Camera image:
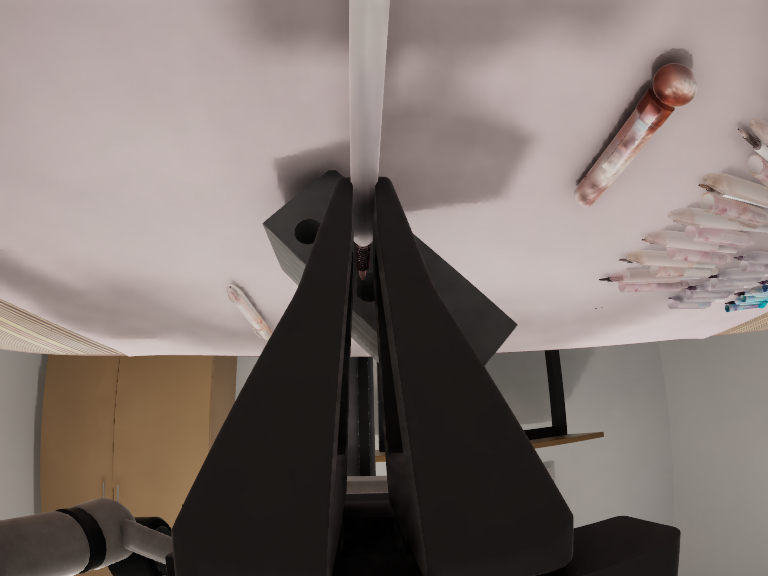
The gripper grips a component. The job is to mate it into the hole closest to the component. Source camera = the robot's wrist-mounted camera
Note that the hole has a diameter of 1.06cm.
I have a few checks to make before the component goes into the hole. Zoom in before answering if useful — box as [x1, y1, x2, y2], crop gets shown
[300, 210, 420, 330]
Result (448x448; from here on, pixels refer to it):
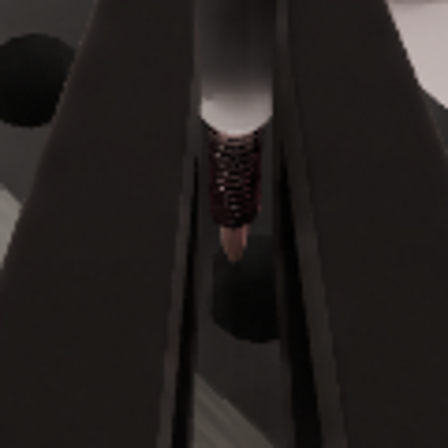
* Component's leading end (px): x=233, y=258
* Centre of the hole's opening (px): x=260, y=288
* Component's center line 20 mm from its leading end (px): x=235, y=123
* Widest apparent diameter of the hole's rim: 115 px
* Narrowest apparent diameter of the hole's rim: 106 px
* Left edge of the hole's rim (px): x=201, y=284
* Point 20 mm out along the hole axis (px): x=267, y=197
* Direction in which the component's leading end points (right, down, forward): [-0.05, 0.46, 0.88]
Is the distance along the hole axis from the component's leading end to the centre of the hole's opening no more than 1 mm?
No
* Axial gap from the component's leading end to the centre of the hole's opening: 12.1 mm
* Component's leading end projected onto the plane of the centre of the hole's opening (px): x=232, y=309
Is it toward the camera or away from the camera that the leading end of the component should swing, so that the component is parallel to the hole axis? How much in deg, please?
6.7 deg away
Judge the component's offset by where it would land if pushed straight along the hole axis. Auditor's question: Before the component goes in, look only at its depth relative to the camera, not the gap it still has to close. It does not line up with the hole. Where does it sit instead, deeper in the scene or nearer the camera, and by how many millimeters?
Nearer the camera, 2.2 mm
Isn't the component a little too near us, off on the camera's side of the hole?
Yes
